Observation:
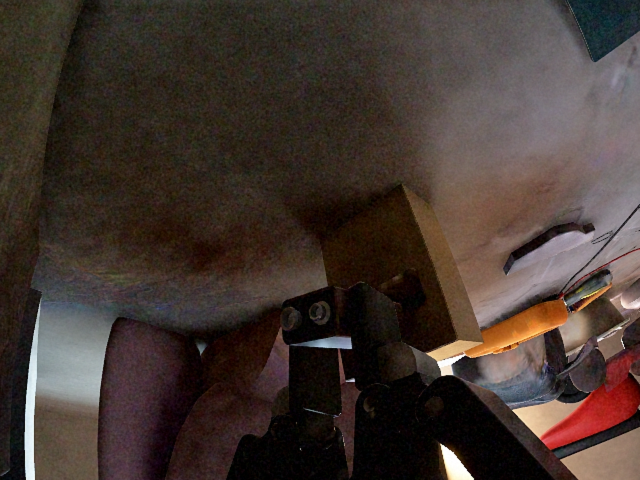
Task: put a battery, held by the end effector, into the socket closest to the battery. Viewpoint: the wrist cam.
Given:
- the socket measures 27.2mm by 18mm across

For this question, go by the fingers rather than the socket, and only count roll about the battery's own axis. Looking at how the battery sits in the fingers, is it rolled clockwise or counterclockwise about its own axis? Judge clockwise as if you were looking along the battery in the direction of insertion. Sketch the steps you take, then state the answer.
Across its leading end, its midline runs from (376, 308) to (381, 345)
Square in the fingers, that would run from (373, 309) to (384, 344)
So it's rolled about 12° clockwise
Final answer: clockwise
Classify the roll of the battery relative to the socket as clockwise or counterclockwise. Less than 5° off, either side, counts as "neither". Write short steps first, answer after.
Across its leading end, its midline runs from (376, 308) to (381, 345)
Matched to the socket, that would run from (374, 309) to (383, 344)
So it's rolled about 9° clockwise
Final answer: clockwise
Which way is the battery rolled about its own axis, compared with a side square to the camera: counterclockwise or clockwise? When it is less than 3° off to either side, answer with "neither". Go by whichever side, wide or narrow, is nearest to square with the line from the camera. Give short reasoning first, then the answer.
Across its leading end, its midline runs from (376, 308) to (381, 345)
Square to the camera, that would run from (381, 308) to (376, 345)
So it's rolled about 17° counterclockwise
Final answer: counterclockwise
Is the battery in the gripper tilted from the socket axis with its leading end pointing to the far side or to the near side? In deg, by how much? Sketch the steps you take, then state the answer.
Leading end at (379, 326)
30 mm back along its center line: (335, 320)
If it were straight, that would be at (331, 318)
The difference has a component of 3.9 px to the near side
At about 1.95 px/mm, that's 3.9 / 1.95 = 2.0 mm
Its back end leans asin(2.0 / 30) = 4° that way, so its leading end points to the far side
Final answer: far side, 4°
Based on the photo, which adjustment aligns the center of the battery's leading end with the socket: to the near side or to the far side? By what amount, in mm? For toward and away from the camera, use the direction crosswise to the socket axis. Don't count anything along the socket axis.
near side, 3.4 mm
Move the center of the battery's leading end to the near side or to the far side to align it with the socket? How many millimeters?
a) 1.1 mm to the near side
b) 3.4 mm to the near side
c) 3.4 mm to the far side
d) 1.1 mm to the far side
b
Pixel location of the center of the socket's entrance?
(395, 297)
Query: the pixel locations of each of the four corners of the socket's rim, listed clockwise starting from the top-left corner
(367, 291), (415, 265), (427, 303), (376, 327)
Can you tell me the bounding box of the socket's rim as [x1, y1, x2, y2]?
[367, 265, 427, 327]
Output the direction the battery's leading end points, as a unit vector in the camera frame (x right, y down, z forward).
[0.67, 0.28, 0.69]
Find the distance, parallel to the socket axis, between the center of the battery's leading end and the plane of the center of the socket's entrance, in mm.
2.3 mm
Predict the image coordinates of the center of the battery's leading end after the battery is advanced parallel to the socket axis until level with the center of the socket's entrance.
(382, 327)
